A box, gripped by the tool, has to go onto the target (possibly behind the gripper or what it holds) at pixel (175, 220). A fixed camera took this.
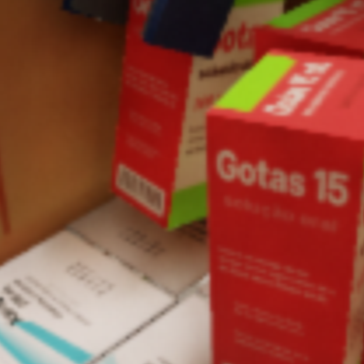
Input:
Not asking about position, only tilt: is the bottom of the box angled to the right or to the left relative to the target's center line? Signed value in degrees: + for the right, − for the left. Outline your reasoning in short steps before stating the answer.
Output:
Bottom at [176, 197]
50 mm back along its center line: [194, 75]
If it were straight, that would be at [169, 78]
The difference has a component of 25.5 px to the right
At about 2.9 px/mm, that's 25.5 / 2.9 = 8.8 mm
Its top leans asin(8.8 / 50) = 10° that way, so its bottom points to the left
So: -10

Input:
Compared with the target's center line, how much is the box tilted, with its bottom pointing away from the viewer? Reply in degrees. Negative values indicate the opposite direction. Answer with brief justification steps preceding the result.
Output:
If it were straight, the box would be seen about 56° from end-on
It's seen about 61° from end-on
Its top leans 61 - 56 = 5° away from the viewer, so its bottom points toward the viewer
So: -5

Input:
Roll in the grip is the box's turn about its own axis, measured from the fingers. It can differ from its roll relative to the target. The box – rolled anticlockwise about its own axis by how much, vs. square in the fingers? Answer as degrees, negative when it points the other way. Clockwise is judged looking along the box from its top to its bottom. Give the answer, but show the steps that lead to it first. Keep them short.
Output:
Across its bottom, its midline runs from [147, 179] to [207, 217]
Square in the fingers, that would run from [148, 179] to [206, 217]
So it's rolled about 1° anticlockwise
So: 1

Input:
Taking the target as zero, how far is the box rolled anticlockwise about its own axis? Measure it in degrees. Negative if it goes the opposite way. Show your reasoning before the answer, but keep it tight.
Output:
Across its bottom, its midline runs from [147, 179] to [207, 217]
Matched to the target, that would run from [145, 180] to [209, 216]
So it's rolled about 4° clockwise
So: -4

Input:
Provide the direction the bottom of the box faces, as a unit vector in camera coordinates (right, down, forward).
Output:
[-0.04, 0.90, 0.43]

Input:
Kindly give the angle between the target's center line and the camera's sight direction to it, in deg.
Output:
54

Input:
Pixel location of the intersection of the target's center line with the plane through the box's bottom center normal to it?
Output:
[174, 195]
